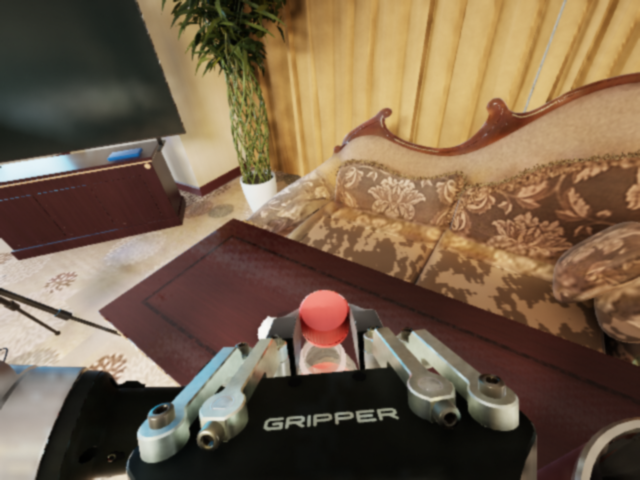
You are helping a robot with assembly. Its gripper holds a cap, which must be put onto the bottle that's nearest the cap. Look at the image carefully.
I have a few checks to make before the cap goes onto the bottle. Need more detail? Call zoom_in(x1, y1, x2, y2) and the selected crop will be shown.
zoom_in(250, 280, 390, 420)
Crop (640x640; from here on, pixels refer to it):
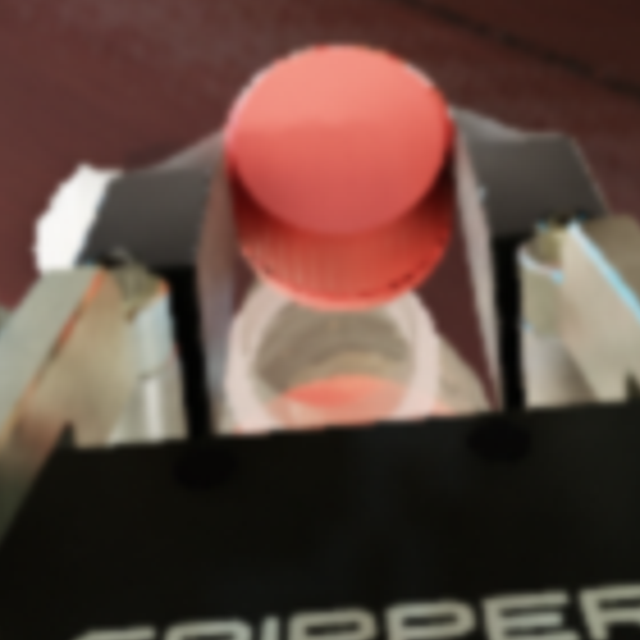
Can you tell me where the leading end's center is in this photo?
(343, 203)
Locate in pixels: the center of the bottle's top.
(331, 356)
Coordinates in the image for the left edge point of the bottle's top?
(223, 370)
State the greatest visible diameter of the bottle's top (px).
217 px
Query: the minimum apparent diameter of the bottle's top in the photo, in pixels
207 px
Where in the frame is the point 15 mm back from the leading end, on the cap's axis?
(339, 144)
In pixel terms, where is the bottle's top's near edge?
(343, 468)
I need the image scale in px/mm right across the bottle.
6.7
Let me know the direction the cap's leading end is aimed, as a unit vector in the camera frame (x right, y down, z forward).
[0.05, 0.72, 0.69]
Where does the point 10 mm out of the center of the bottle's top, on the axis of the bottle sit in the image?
(326, 321)
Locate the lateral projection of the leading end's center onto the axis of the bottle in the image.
(316, 241)
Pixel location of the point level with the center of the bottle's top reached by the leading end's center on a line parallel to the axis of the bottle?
(355, 319)
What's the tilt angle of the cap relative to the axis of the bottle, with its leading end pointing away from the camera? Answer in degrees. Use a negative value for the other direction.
5
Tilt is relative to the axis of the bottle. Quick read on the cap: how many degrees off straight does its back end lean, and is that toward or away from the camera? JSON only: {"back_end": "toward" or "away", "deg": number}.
{"back_end": "toward", "deg": 5}
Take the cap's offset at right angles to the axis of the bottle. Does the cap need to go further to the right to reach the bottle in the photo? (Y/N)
N
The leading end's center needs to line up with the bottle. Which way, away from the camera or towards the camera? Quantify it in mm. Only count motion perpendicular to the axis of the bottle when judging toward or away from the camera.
Towards, 5.4 mm
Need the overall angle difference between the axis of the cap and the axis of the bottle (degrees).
5°
